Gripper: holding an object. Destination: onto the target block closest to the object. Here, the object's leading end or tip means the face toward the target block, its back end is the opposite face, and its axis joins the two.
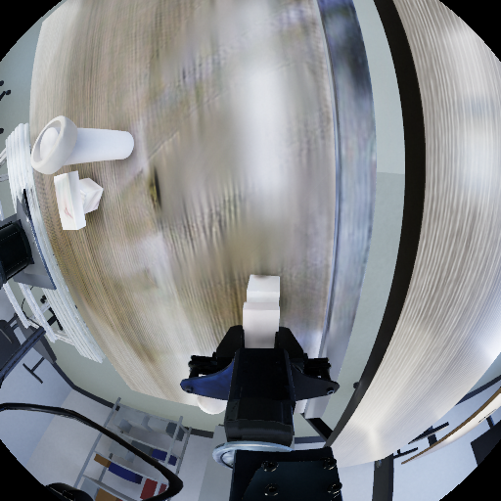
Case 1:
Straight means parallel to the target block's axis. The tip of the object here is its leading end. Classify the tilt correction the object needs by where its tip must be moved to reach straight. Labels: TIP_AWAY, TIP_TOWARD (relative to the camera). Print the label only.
TIP_TOWARD
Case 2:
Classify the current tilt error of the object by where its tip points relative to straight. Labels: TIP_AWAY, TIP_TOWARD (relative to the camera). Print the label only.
TIP_AWAY
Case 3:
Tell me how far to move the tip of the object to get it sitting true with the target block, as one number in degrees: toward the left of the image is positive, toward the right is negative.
-3°
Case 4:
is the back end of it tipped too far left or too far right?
right
